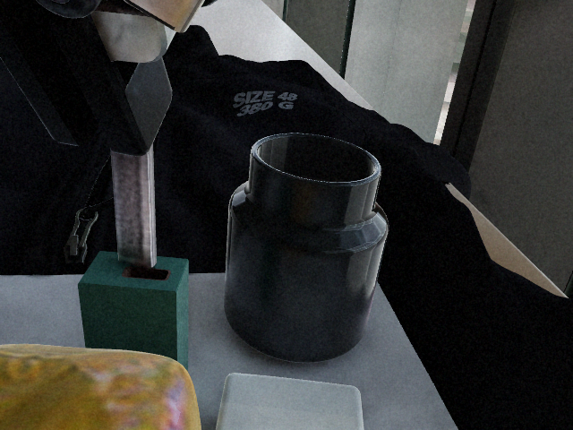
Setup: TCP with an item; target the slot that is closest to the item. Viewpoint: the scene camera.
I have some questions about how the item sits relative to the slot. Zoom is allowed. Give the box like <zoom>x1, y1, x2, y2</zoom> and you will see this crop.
<zoom>90, 130, 260, 300</zoom>
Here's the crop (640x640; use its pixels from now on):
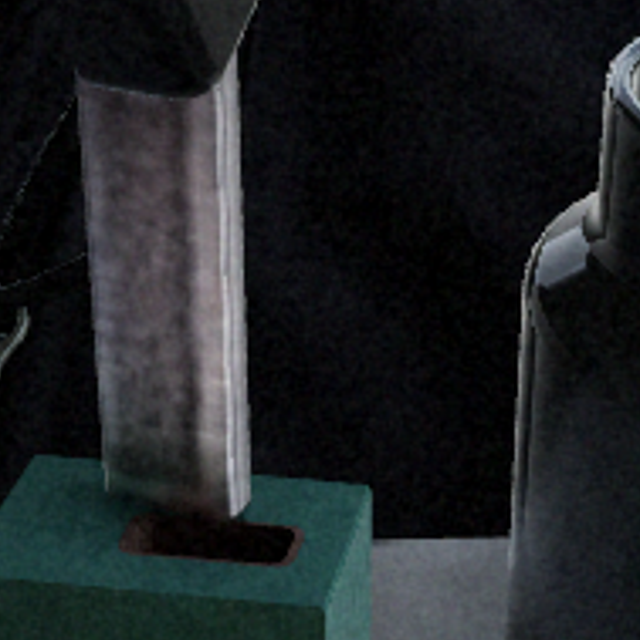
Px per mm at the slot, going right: 14.1
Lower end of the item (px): (179, 502)
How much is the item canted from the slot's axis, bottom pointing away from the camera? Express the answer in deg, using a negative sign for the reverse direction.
-1
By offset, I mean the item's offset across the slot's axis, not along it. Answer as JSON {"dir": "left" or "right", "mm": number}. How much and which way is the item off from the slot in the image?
{"dir": "left", "mm": 2}
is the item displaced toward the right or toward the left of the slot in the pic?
toward the left
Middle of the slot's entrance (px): (212, 539)
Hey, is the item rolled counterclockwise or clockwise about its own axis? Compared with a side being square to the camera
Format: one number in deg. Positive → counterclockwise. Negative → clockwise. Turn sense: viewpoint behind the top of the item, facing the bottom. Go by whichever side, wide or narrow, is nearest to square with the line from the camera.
-29
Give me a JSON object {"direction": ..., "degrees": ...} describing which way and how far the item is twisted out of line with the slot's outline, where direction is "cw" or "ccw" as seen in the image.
{"direction": "cw", "degrees": 11}
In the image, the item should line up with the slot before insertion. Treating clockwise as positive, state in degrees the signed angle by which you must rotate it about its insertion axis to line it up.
-11°
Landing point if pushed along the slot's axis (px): (179, 504)
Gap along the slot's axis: 0 mm
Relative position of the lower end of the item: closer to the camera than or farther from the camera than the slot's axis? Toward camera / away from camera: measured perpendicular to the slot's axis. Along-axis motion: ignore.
Farther
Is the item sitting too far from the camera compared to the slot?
Yes
